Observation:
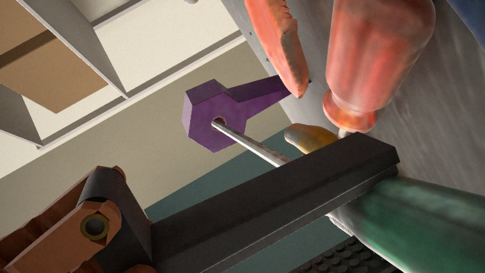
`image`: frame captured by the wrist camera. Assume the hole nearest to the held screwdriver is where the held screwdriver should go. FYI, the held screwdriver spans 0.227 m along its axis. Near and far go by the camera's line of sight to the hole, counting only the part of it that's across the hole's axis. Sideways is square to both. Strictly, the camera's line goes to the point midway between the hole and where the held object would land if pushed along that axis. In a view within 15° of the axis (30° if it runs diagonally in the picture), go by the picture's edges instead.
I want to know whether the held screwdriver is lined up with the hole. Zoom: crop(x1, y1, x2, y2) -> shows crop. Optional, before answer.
crop(140, 80, 240, 180)
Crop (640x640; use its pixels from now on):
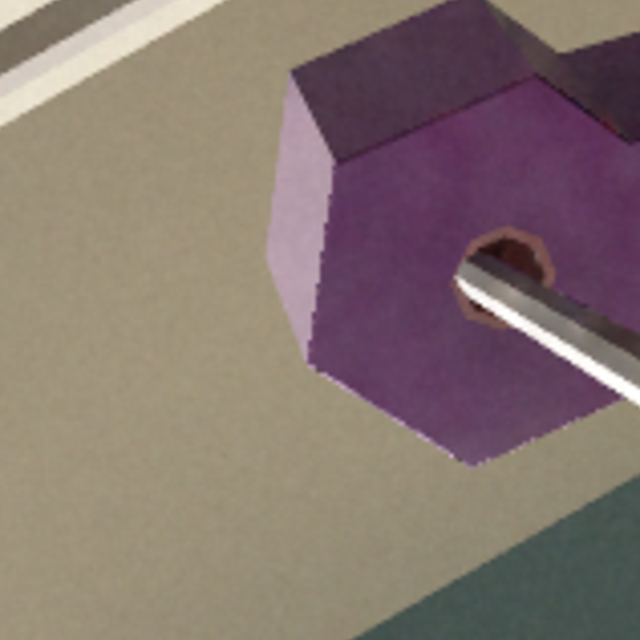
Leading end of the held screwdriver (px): [478, 275]
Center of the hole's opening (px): [504, 278]
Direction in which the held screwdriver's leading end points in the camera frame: [-0.34, -0.16, 0.93]
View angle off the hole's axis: 26 deg
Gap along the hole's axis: 12 mm
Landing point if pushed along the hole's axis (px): [454, 233]
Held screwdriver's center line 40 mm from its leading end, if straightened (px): [571, 438]

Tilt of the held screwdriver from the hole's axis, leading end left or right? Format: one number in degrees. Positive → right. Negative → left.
-10

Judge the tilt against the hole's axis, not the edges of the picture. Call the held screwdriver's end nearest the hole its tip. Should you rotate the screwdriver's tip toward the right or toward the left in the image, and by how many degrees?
Toward the right, 10°

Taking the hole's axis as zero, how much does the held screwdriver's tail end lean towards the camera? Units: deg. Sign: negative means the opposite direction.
+10

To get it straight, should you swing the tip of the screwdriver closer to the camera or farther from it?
closer

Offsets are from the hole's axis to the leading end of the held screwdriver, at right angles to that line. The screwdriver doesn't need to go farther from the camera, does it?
Yes, it does.
